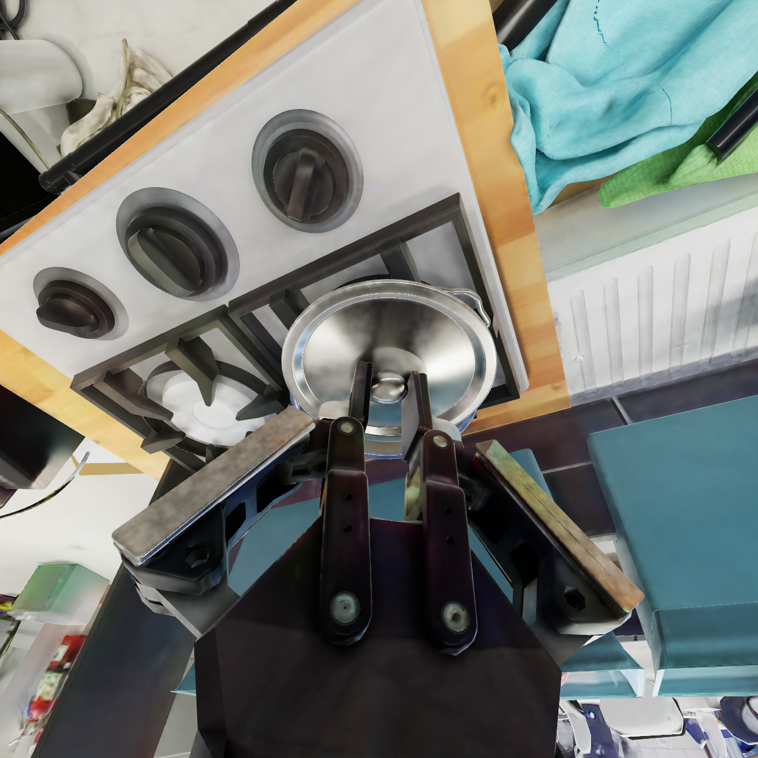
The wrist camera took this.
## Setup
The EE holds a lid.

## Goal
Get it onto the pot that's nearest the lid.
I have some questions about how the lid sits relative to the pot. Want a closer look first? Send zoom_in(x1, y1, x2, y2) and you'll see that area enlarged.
zoom_in(230, 100, 680, 550)
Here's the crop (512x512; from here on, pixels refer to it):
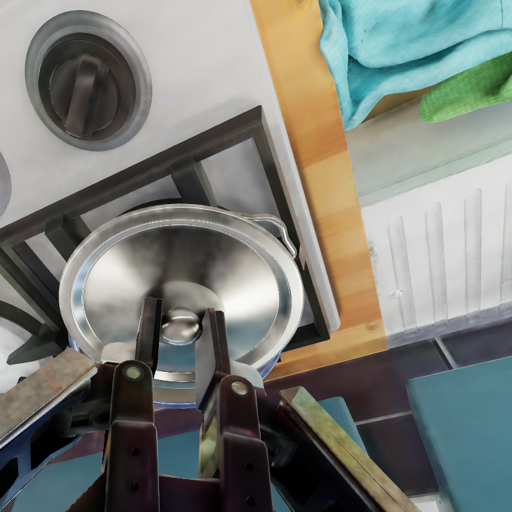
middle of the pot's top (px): (175, 346)
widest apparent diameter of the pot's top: 217 px
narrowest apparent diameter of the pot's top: 150 px
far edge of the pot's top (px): (174, 409)
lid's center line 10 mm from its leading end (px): (180, 326)
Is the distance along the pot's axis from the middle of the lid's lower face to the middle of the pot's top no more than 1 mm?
yes
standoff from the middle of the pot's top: 0.8 mm
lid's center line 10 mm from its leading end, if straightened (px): (180, 325)
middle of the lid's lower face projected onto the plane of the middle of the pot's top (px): (180, 307)
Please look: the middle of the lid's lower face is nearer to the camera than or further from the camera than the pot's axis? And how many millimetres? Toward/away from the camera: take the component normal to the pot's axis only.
23.9 mm nearer
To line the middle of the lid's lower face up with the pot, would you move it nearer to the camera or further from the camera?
further
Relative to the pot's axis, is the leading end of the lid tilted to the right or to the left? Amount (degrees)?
0°
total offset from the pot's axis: 24.0 mm
